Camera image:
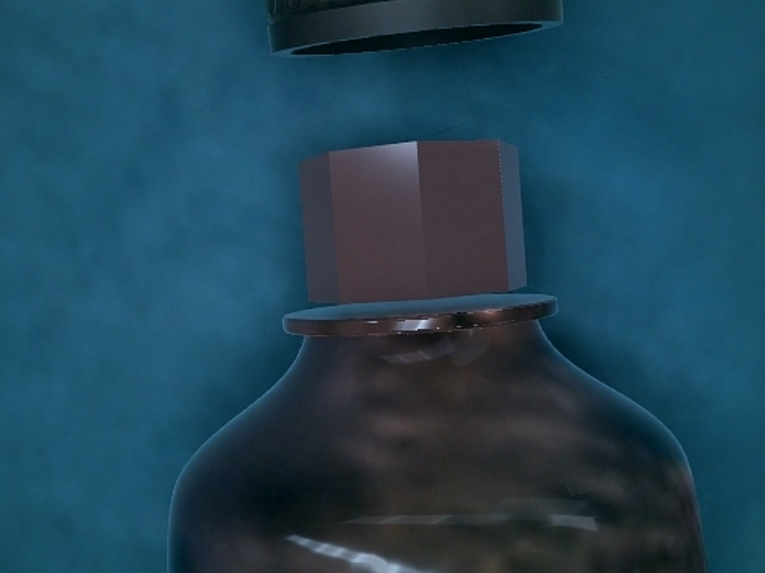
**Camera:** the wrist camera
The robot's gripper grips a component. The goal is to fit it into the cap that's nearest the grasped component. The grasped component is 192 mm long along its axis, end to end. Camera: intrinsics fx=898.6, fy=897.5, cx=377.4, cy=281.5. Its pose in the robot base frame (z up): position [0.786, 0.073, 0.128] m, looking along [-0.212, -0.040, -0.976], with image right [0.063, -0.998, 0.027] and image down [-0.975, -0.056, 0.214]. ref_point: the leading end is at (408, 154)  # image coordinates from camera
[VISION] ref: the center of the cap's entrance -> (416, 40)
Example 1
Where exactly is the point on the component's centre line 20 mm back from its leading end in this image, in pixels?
(420, 327)
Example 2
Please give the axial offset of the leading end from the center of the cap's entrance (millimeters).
12.3
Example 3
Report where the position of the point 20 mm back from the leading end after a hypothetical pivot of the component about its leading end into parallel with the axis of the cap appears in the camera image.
(424, 322)
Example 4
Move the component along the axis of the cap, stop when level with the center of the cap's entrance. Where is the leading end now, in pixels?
(397, 45)
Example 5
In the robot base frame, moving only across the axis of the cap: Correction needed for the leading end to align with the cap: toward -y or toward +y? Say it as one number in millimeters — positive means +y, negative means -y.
-1.6
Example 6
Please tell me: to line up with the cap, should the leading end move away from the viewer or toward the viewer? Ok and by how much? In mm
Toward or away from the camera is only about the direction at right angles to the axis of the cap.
Unclear from this view: somewhere between 13.0 mm toward and 1.0 mm toward. A closer look or another angle would help.
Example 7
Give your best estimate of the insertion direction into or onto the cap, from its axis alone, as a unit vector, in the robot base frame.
[0.99, 0.17, -0.02]
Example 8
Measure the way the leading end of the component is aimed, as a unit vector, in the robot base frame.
[0.98, 0.13, -0.18]
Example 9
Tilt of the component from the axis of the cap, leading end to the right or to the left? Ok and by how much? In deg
1 deg right
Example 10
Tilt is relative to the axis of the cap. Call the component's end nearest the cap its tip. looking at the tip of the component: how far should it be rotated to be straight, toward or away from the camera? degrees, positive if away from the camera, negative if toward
-9°
